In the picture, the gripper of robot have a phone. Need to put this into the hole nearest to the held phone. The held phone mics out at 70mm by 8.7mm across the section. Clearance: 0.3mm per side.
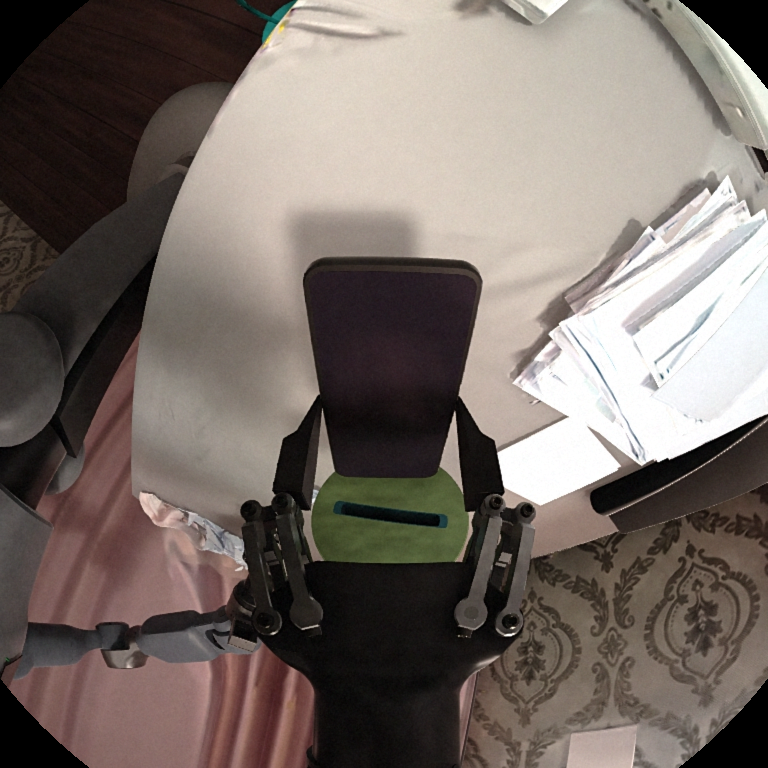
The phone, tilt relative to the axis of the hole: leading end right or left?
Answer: Left
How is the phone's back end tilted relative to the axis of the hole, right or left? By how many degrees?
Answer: 2° right
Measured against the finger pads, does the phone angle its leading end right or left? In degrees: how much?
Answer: 1° left
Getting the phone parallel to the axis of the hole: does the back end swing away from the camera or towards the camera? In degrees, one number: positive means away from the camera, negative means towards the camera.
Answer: 1
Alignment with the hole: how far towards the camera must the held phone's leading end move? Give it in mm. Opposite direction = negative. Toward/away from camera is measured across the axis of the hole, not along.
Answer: 22.2
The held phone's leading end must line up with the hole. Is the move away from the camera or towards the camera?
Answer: Towards
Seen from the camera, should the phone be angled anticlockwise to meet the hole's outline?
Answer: No
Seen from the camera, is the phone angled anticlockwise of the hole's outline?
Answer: Yes
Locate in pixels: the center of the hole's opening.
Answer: (390, 515)
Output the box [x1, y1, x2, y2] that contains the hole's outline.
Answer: [340, 502, 440, 526]
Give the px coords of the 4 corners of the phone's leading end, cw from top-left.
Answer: (342, 467), (430, 469), (430, 478), (341, 477)
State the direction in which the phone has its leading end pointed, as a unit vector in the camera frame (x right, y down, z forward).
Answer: [-0.01, 0.71, 0.70]
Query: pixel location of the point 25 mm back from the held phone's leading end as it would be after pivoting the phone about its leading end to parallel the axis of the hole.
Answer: (385, 453)
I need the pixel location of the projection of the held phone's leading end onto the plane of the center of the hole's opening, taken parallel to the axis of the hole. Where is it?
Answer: (386, 488)
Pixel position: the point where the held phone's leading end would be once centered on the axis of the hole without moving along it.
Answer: (390, 502)
